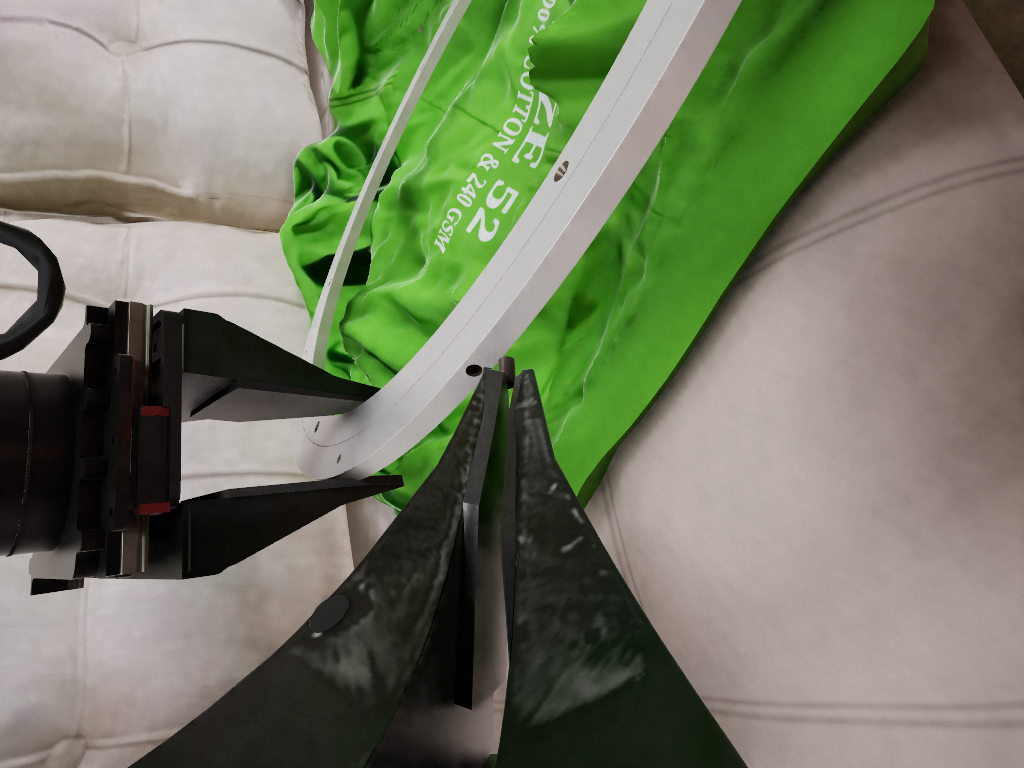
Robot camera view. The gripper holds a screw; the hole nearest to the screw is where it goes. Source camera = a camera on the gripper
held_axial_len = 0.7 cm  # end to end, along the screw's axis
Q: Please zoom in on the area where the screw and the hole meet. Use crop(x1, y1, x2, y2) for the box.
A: crop(420, 290, 570, 440)
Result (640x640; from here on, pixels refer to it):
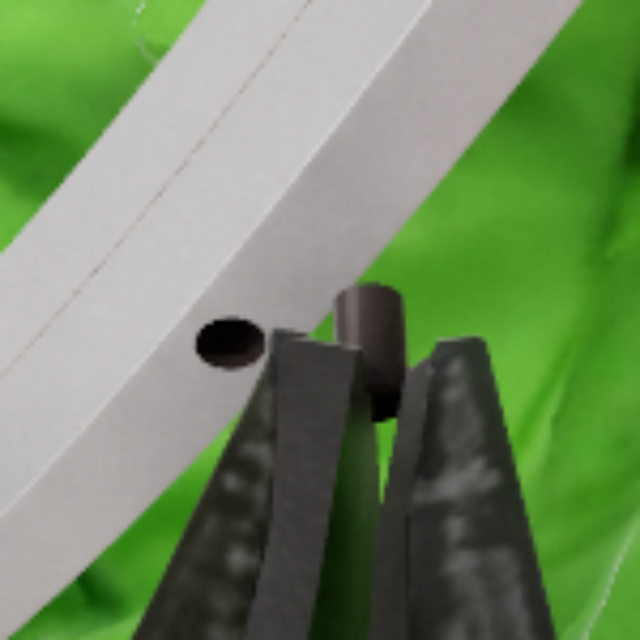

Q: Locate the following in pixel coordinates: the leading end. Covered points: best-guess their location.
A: [368, 303]

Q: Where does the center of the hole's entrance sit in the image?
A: [231, 343]

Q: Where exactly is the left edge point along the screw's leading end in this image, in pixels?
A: [332, 304]

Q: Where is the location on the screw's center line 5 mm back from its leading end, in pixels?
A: [372, 374]

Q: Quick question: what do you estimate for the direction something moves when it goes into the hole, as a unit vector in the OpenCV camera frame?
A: [-0.07, -0.71, 0.70]

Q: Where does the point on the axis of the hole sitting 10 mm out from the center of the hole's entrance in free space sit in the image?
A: [235, 461]

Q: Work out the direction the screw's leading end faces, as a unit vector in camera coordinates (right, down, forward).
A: [-0.06, -0.85, 0.53]

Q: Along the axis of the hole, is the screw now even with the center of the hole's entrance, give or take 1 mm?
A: No

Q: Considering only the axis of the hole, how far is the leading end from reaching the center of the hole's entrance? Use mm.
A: 4.0 mm

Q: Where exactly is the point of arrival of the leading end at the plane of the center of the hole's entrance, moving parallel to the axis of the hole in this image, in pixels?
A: [363, 257]

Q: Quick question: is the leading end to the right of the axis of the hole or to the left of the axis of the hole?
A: Right

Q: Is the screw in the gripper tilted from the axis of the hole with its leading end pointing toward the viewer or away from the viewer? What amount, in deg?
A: Toward, 13°

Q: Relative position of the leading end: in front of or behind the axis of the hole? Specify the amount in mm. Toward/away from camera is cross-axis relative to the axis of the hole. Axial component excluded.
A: In front, 6.4 mm

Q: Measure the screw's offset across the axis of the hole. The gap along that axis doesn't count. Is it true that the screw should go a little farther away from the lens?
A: Yes

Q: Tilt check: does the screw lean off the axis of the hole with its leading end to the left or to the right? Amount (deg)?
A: Right, 1°
